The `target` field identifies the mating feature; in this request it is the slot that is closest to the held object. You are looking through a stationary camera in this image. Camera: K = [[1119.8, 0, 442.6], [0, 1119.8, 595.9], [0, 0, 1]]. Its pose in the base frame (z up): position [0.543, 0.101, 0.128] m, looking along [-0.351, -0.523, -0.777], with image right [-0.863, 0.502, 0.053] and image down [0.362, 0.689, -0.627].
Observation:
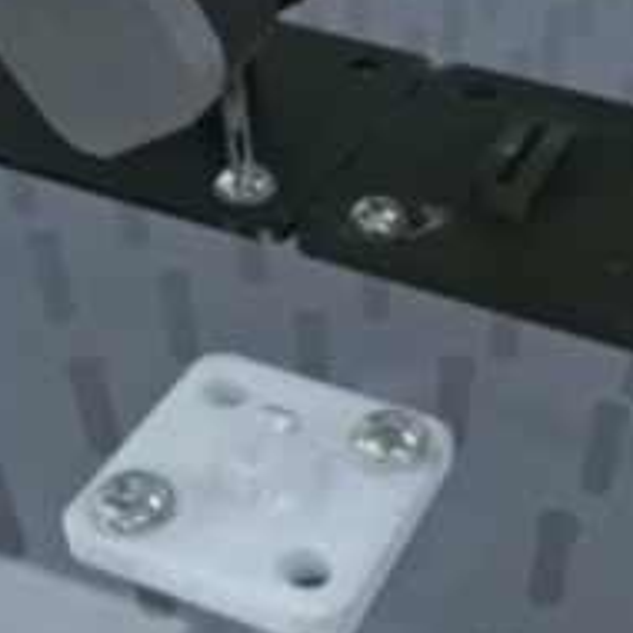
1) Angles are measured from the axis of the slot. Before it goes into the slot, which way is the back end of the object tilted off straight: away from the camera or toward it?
The back end is tilted 5° toward the camera.
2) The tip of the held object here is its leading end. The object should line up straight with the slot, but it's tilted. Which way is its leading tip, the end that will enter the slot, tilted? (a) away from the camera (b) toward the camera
a
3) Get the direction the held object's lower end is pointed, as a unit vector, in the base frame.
[-0.07, -0.06, -1.00]
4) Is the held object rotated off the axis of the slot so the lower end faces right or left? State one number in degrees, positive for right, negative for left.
2
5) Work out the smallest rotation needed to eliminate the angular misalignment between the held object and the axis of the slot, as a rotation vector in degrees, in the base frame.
[4, -4, 0]
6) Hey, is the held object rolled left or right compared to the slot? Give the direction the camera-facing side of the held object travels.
right
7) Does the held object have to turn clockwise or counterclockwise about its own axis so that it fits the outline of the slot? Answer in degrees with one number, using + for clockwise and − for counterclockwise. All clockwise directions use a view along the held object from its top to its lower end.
20
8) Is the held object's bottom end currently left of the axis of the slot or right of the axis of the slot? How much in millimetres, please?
right, 0.6 mm
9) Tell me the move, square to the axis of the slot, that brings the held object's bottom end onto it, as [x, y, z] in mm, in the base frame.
[0.6, 0.0, 0.0]
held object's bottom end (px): [246, 192]
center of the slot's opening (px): [264, 438]
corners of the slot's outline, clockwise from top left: [274, 413], [289, 418], [254, 465], [238, 460]
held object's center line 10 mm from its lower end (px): [234, 104]
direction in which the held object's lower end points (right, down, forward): [-0.03, 0.56, 0.83]
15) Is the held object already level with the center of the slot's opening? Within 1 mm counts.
no
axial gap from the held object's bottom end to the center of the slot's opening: 34.8 mm
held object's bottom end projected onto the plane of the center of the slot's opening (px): [269, 437]
